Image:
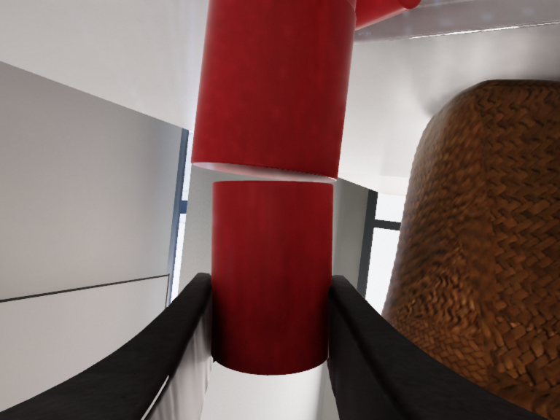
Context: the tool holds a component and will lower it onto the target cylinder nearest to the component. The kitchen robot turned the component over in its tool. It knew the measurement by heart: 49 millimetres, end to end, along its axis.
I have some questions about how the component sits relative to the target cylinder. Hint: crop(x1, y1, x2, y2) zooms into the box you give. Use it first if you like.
crop(120, 90, 410, 380)
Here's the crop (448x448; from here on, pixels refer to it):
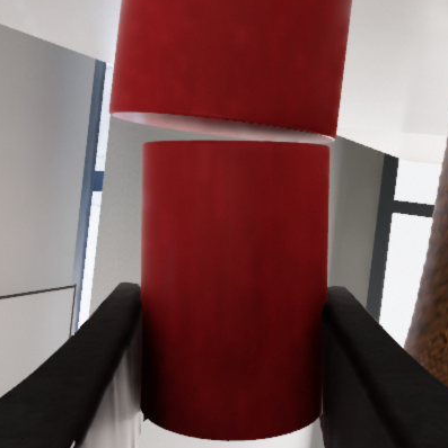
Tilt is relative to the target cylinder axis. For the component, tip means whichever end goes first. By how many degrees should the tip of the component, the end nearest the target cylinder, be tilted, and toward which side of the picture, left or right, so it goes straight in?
6° to the right
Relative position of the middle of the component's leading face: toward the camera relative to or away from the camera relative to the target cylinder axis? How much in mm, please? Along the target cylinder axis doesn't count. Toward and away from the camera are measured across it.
Can't tell exactly from this view: somewhere between 9.0 mm toward and 4.0 mm away. A closer look or another angle would help.
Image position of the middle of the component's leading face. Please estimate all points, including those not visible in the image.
(236, 144)
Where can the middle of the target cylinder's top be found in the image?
(222, 129)
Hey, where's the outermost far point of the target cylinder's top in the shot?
(223, 136)
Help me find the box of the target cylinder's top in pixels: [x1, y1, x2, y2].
[108, 111, 335, 143]
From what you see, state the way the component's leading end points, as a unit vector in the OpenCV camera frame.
[0.02, -1.00, -0.03]
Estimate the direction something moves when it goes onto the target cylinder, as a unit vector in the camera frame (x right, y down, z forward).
[0.12, -0.99, -0.02]
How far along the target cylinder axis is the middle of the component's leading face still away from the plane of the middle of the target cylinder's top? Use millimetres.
3.1 mm
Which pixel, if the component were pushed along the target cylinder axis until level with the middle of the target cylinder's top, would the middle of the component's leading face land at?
(238, 128)
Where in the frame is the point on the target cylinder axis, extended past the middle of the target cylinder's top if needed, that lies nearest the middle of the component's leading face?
(221, 144)
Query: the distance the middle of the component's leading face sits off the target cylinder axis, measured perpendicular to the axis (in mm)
7.9 mm
